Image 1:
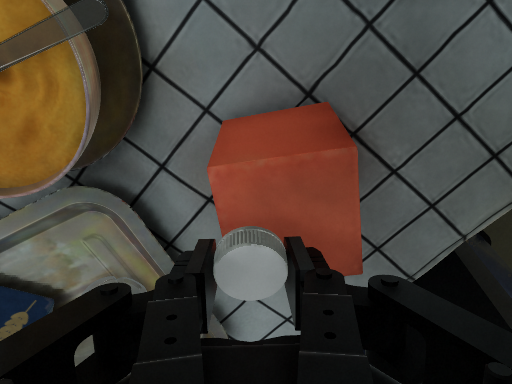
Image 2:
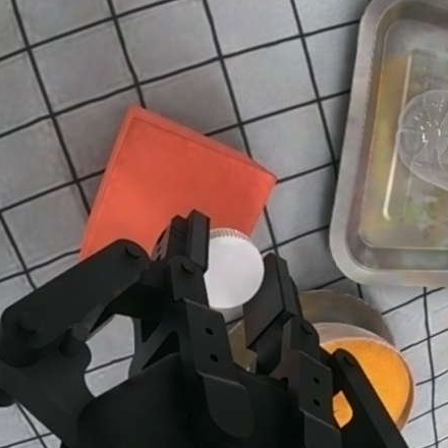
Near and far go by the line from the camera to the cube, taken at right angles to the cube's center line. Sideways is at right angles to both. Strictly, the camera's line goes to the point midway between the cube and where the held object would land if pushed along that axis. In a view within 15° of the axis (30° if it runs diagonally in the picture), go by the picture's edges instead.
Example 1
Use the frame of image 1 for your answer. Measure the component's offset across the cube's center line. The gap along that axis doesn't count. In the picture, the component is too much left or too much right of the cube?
Too much left
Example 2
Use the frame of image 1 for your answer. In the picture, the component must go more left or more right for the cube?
More right
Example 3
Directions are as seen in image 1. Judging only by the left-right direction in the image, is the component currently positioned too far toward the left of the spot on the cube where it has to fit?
Yes
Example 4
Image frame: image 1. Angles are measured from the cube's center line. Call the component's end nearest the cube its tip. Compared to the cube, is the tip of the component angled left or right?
Left.
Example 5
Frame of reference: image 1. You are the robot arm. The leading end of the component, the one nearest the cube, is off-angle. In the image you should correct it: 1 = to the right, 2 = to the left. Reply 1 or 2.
1
